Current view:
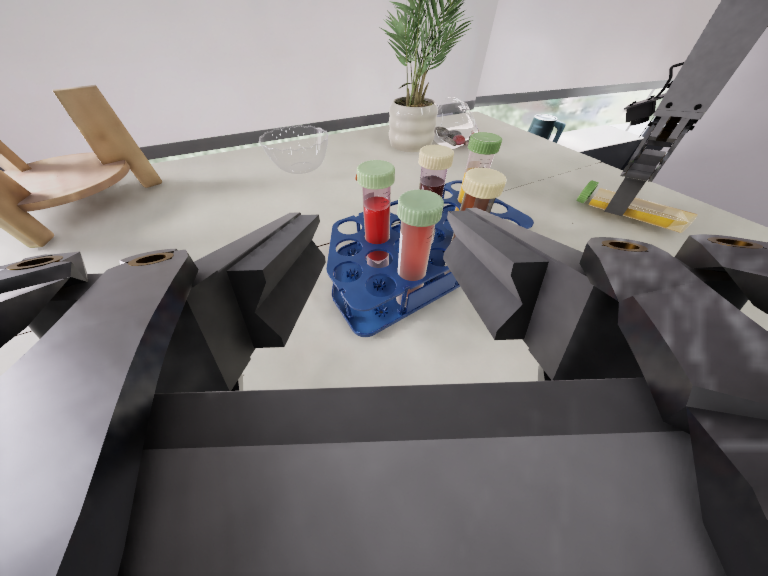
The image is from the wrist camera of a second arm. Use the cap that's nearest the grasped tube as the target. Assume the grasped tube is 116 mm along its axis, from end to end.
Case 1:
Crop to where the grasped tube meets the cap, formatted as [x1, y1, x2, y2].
[530, 130, 660, 260]
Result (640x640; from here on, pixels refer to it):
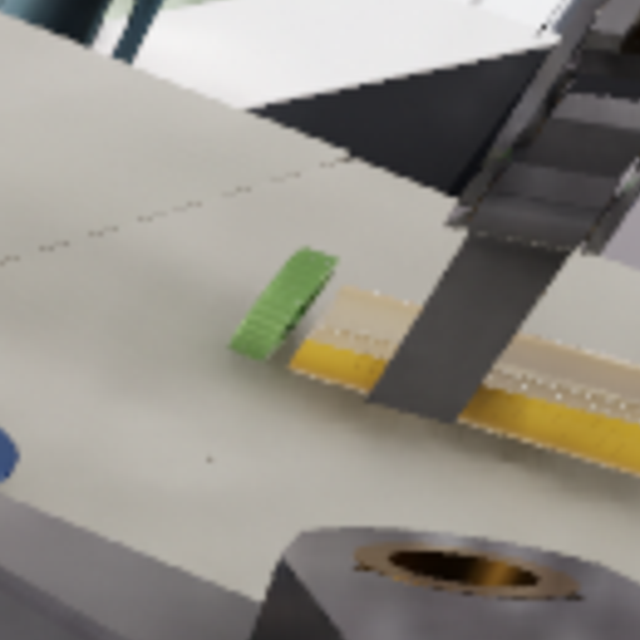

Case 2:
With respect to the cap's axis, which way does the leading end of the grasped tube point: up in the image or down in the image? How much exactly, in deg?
Down, 4°

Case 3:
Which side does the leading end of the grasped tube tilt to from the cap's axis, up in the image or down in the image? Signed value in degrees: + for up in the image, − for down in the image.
-4
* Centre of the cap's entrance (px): (301, 312)
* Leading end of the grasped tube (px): (315, 327)
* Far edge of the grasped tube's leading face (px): (318, 328)
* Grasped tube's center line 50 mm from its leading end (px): (500, 379)
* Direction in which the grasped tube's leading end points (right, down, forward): [-0.70, -0.51, 0.50]
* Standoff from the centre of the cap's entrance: 6 mm
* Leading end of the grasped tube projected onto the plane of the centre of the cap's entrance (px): (296, 320)
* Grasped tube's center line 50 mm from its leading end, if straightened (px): (489, 391)
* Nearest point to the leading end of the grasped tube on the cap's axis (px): (321, 319)
